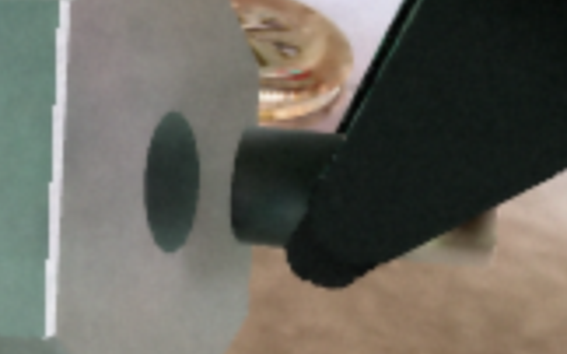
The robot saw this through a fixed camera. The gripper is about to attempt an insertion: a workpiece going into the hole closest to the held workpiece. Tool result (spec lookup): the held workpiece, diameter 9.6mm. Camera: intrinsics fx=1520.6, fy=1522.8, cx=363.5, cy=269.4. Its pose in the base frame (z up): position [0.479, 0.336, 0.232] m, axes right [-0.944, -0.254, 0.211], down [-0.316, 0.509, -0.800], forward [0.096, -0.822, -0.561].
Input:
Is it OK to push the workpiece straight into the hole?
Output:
No. Swing the workpiece's tail end 3 deg toward the top of the picture and 9 deg toward the viewer, pivoting on its leading end. Then push it straight in.
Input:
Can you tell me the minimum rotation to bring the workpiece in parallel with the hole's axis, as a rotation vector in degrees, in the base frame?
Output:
[-2, 7, -6]
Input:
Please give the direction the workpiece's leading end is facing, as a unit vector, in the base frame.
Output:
[0.98, 0.11, -0.19]
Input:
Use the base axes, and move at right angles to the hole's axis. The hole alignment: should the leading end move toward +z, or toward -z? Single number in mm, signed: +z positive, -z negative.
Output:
0.1
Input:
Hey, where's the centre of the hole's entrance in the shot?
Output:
(173, 182)
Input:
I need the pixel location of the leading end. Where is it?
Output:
(242, 184)
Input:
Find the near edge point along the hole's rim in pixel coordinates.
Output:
(144, 181)
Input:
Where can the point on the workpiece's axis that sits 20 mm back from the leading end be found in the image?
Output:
(492, 208)
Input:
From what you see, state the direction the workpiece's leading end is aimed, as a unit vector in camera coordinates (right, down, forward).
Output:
[-0.99, -0.10, 0.11]
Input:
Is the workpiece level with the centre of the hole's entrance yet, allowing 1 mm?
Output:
no
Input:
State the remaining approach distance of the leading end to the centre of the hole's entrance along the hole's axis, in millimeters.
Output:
5.9 mm
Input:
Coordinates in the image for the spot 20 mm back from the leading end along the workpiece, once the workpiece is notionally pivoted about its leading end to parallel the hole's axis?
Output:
(488, 195)
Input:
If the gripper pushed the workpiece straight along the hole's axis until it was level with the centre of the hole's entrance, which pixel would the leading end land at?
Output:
(174, 181)
